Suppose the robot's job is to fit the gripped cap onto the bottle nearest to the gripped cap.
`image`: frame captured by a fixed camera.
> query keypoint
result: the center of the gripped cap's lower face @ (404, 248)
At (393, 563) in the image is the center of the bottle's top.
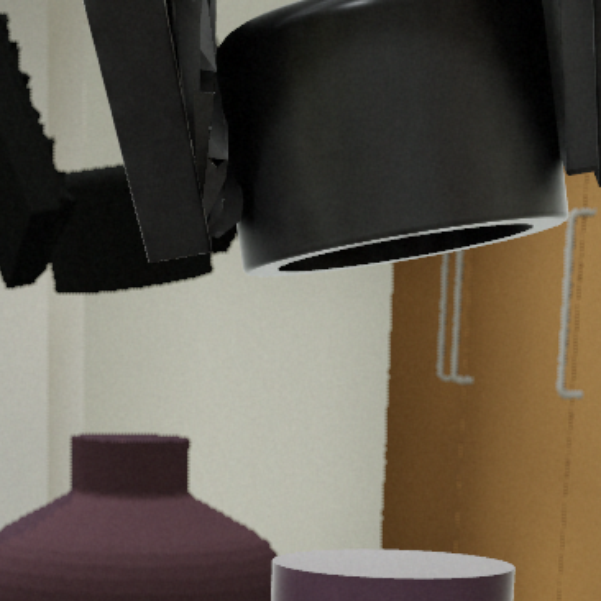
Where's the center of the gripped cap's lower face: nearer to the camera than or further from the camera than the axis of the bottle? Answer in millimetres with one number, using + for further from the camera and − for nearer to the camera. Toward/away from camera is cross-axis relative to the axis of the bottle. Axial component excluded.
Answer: 1.6

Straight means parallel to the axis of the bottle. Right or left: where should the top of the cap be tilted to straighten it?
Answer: right

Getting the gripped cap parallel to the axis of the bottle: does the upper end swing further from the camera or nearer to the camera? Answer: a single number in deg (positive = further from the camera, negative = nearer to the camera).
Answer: -2.1

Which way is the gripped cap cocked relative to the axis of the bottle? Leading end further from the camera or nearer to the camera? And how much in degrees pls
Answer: Nearer, 2.1°
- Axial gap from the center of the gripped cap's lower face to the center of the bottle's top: 32.7 mm
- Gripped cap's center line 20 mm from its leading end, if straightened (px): (413, 44)
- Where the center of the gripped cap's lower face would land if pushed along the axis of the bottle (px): (391, 561)
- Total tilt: 10.4°
